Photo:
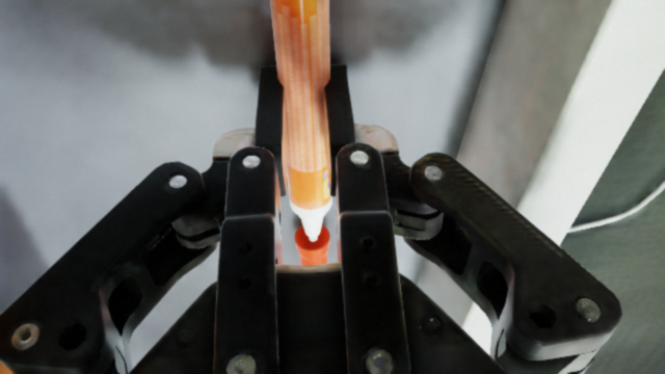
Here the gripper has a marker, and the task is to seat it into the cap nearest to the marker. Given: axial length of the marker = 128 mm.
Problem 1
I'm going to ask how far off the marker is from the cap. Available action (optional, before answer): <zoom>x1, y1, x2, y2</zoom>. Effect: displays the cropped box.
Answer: <zoom>250, 180, 360, 290</zoom>
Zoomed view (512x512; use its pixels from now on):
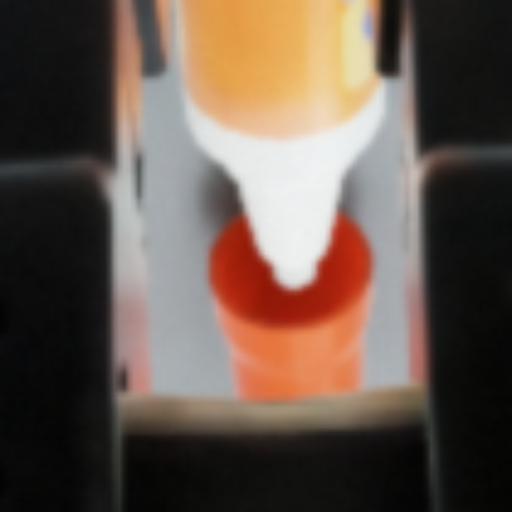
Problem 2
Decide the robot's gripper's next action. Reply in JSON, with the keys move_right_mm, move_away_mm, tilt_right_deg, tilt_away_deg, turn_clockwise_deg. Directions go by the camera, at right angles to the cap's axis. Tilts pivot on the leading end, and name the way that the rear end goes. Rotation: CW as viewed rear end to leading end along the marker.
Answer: {"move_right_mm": -0.3, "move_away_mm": 1.9, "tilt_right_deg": 0, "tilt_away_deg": 0, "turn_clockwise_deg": 0}
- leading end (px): (295, 276)
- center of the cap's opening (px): (290, 263)
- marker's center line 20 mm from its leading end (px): (286, 130)
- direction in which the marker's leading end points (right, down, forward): [0.01, 0.66, 0.75]
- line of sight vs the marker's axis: 36°
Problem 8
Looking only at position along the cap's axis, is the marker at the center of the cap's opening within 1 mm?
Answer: yes
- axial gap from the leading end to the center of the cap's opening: 1 mm
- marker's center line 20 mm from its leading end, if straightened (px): (285, 130)
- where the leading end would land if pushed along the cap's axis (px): (295, 280)
